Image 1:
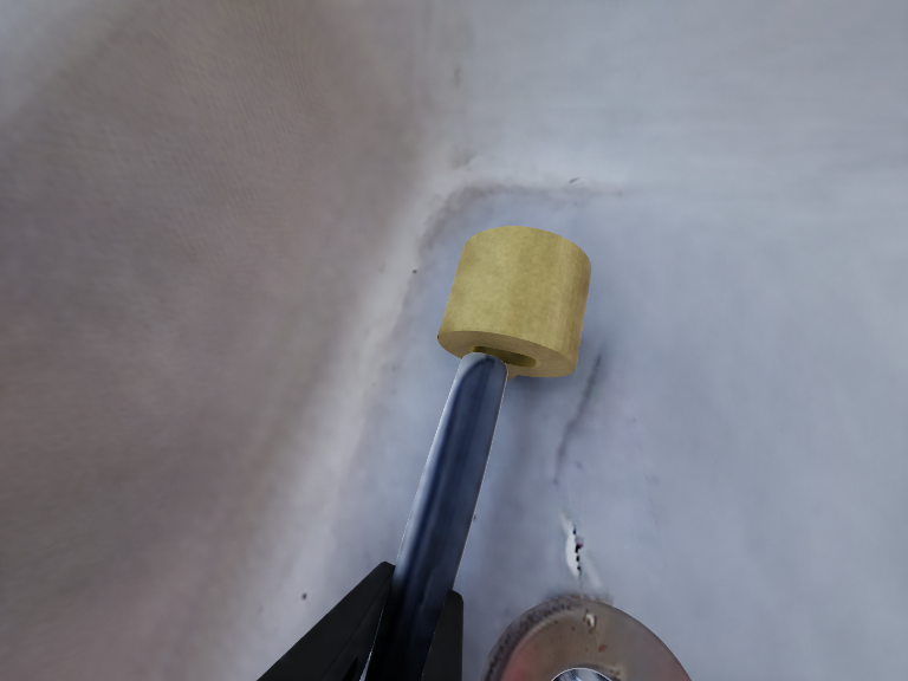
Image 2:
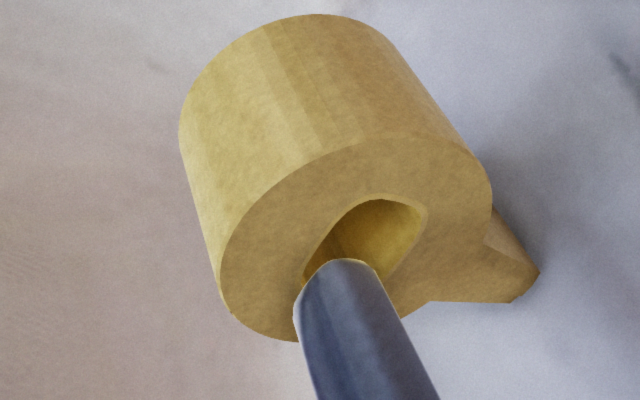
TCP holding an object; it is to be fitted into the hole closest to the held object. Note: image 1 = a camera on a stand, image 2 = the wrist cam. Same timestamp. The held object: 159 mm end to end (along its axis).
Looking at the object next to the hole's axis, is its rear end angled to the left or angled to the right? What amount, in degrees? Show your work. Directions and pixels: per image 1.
Leading end at (488, 355)
50 mm back along its center line: (427, 563)
If it were straight, that would be at (437, 571)
The difference has a component of 11.3 px to the left
At about 4.54 px/mm, that's 11.3 / 4.54 = 2.5 mm
Its rear end leans asin(2.5 / 50) = 3° that way, so its leading end points to the right
Answer: 3° left
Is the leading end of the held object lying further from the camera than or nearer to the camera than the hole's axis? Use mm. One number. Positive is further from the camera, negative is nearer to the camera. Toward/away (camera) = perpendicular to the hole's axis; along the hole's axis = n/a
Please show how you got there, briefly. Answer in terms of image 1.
Image 1: leading end at (488, 355), hole at (503, 357)
Image 2: leading end at (325, 276), hole at (361, 252)
Let g be the gap along the axis, d the offset away from image 1's camera, and s the offset to the right in image 1
s ≈ -4.0 mm
In image 1 it looks 0.4 mm out along the axis: 0.97 g + 0.26 d + 0.01 s = 0.4
In image 2 it looks -5.4 mm across the axis (right is positive): 0.59 d + 0.81 s = -5.4
Solving: g = 1.4 mm, d = -3.7 mm
Answer: -3.7
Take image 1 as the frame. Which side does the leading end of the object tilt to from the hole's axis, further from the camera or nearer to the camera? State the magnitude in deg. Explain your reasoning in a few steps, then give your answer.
If it were straight, the object would be seen about 75° from end-on
It's seen about 78° from end-on
Its rear end leans 78 - 75 = 3° further from the camera, so its leading end points nearer to the camera
Answer: 3° nearer
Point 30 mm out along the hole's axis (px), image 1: (477, 472)
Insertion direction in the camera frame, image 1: [0.25, -0.93, 0.27]
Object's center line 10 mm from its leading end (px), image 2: (352, 342)
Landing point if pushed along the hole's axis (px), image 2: (321, 268)
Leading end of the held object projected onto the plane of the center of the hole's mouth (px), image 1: (489, 350)
